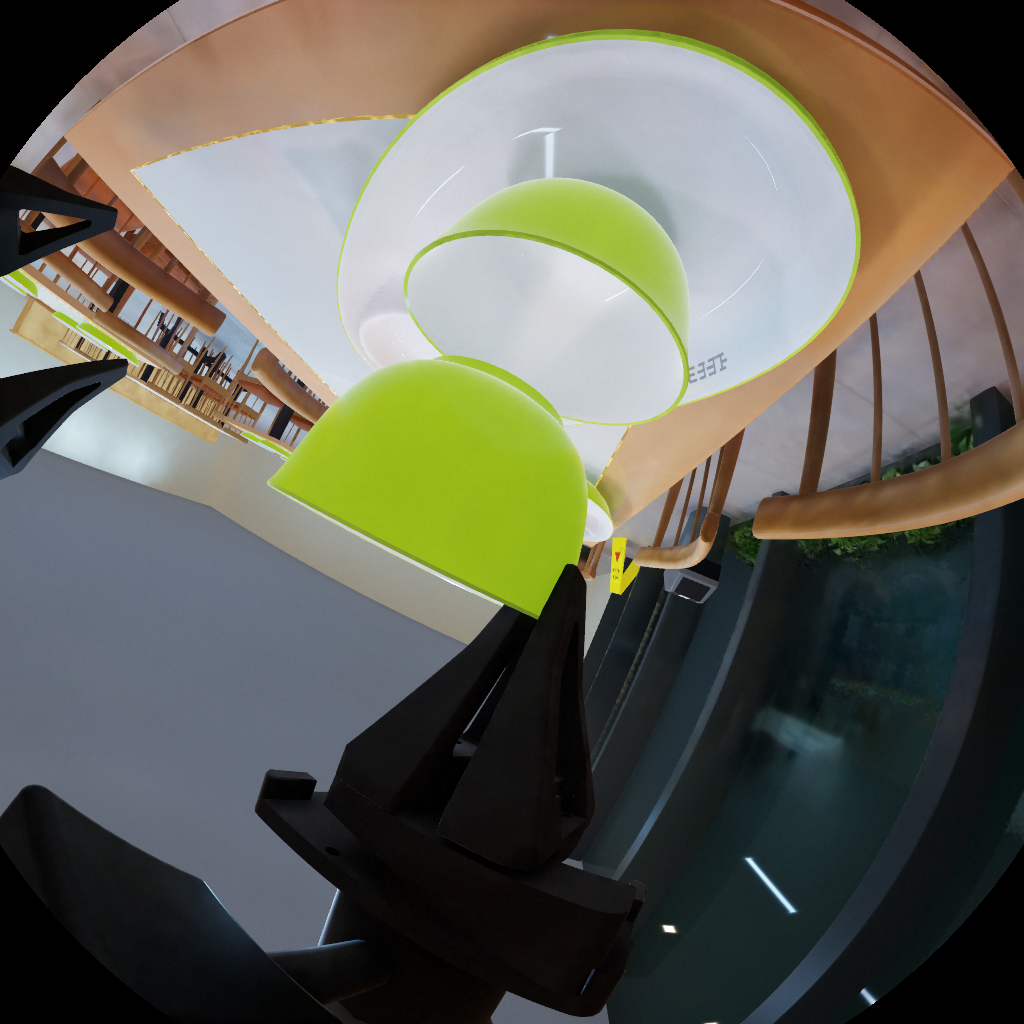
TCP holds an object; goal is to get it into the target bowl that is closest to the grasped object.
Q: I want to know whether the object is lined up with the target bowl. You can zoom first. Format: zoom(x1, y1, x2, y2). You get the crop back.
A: zoom(300, 50, 820, 570)
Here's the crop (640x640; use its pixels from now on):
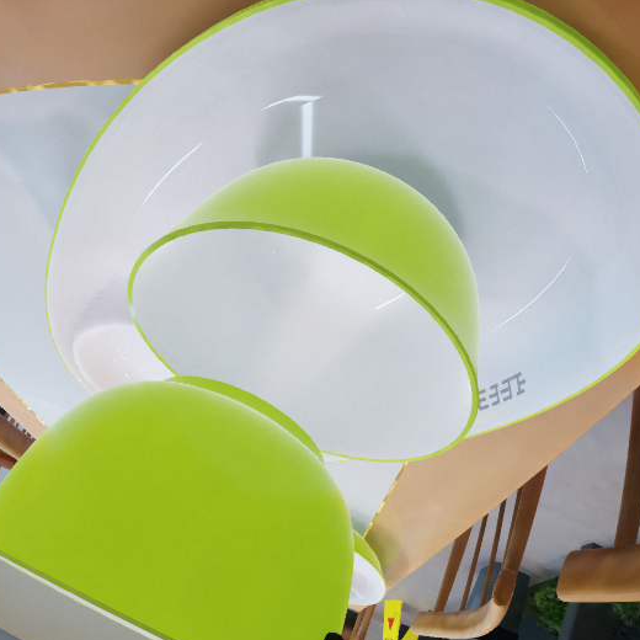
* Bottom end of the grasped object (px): (235, 438)
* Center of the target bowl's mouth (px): (292, 366)
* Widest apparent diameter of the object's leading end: 193 px
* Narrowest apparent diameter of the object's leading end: 82 px
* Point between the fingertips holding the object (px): (326, 639)
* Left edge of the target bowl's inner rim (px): (132, 298)
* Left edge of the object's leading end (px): (150, 396)
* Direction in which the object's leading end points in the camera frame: [0.41, -0.88, 0.22]
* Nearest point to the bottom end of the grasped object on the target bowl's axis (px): (261, 432)
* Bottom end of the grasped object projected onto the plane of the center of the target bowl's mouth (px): (265, 376)
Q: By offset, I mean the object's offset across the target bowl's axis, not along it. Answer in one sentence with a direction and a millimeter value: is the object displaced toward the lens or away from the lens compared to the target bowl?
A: It is displaced 13.4 mm away from the lens.
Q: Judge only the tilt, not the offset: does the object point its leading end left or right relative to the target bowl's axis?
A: Right
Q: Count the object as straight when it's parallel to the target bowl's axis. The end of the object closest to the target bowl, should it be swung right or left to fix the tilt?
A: It should be swung left.
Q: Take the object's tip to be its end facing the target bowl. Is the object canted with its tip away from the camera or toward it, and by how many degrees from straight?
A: Tip away from the camera, 4°
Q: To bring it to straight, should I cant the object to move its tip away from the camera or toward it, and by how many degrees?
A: Tip toward the camera, 4°
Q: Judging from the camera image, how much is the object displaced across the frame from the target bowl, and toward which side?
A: 6.3 mm toward the left
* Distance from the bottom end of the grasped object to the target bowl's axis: 14.9 mm
